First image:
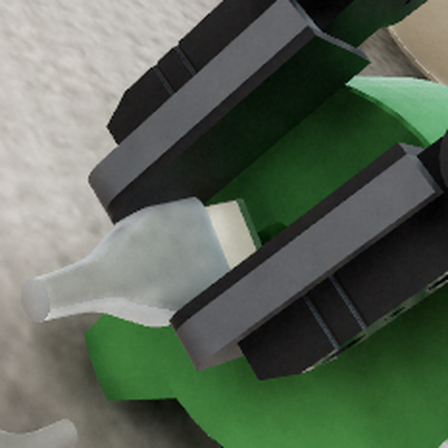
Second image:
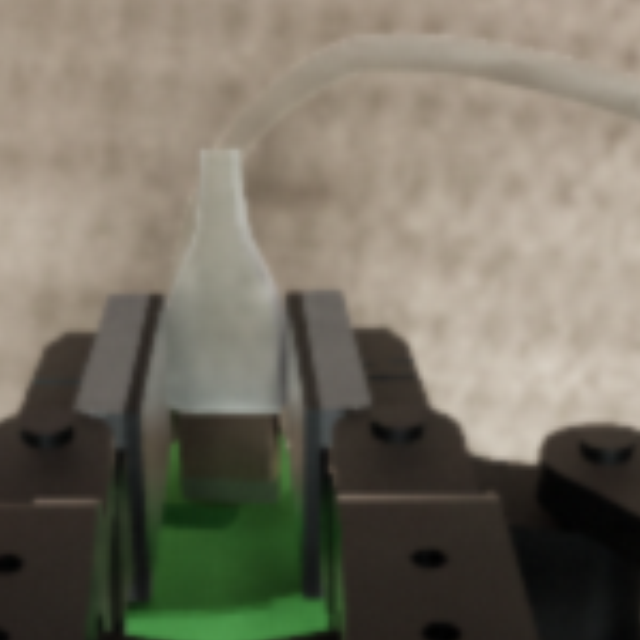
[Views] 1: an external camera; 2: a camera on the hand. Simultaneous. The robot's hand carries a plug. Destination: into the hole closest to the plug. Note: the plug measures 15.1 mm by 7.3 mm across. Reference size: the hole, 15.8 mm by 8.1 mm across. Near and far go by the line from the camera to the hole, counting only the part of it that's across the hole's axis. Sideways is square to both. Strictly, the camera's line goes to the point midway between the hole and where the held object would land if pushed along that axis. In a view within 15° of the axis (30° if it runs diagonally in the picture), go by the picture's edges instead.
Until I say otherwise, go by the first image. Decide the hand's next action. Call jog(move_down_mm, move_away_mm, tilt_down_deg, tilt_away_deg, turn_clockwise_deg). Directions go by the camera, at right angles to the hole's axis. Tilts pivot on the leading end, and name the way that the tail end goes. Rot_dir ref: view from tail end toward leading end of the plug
jog(6.8, -2.5, -1, -2, -1)
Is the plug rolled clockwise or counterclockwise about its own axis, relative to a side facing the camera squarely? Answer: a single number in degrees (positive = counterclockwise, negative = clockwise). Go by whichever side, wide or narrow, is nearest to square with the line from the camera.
8
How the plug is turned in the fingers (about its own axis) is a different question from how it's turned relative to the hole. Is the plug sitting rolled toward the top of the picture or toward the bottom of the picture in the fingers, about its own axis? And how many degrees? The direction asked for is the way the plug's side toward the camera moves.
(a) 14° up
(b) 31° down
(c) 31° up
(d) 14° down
d
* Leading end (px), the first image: (251, 239)
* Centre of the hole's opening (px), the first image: (286, 277)
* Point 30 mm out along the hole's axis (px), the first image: (164, 320)
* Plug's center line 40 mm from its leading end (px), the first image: (61, 293)
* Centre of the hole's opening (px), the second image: (174, 515)
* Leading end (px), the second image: (231, 498)
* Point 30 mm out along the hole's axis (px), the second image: (164, 284)
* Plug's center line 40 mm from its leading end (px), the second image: (221, 182)
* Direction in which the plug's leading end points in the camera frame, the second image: [0.03, 1.00, 0.03]
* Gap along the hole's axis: 2.1 mm
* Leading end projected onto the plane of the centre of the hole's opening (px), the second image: (232, 514)
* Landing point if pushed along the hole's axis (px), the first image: (258, 237)
